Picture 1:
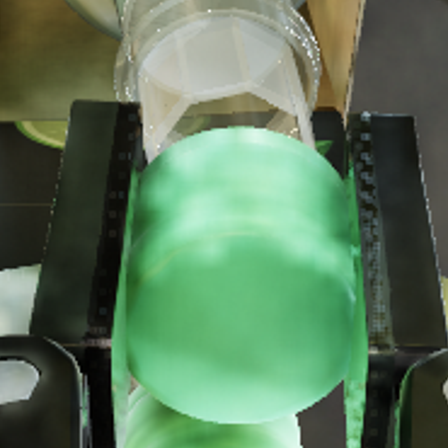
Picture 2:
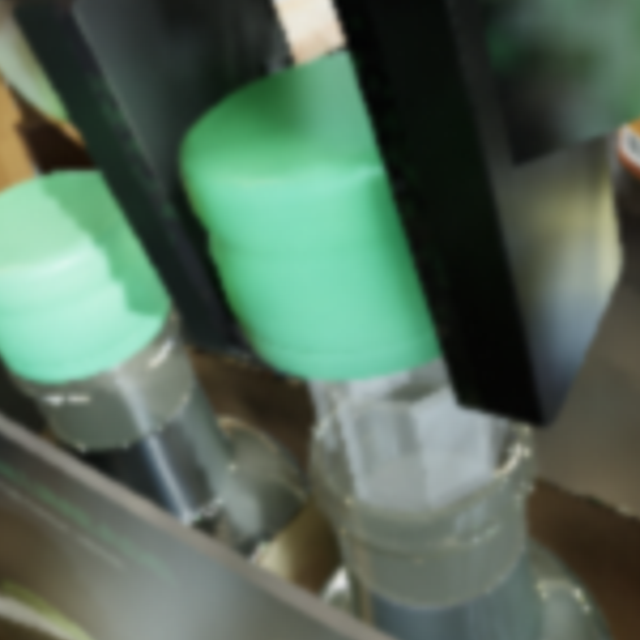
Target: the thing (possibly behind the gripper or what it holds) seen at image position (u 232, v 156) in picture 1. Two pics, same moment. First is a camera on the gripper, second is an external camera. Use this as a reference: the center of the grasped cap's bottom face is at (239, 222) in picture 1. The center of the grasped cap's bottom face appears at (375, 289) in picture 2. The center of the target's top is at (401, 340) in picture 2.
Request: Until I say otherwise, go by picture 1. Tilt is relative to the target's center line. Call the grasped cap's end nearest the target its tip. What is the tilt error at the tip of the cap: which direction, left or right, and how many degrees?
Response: Right, 5.7°

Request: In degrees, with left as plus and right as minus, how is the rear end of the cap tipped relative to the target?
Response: +5.7°

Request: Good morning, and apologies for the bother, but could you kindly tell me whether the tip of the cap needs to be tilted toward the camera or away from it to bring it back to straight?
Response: Toward

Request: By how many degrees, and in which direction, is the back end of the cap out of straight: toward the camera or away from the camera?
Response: 1.9°, toward the camera

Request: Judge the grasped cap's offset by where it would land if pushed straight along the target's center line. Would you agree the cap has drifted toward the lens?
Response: No

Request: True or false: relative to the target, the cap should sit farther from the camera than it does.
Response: False
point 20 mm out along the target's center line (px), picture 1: (252, 266)
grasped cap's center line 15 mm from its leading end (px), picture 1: (239, 310)
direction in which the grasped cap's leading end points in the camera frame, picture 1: [-0.02, -0.47, 0.88]
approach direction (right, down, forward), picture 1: [-0.12, -0.48, 0.87]
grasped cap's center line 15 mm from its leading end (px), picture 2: (334, 144)
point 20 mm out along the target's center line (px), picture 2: (373, 170)
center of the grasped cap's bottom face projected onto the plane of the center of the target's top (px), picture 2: (387, 358)
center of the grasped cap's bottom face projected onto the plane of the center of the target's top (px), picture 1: (231, 176)

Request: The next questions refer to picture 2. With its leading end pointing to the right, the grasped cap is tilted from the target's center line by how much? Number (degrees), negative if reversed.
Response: 4.4

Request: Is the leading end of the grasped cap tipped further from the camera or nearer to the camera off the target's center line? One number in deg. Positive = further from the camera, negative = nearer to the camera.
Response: -4.1

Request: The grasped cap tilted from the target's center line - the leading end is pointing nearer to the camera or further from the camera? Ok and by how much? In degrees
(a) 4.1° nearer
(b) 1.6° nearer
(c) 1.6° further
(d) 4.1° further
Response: a
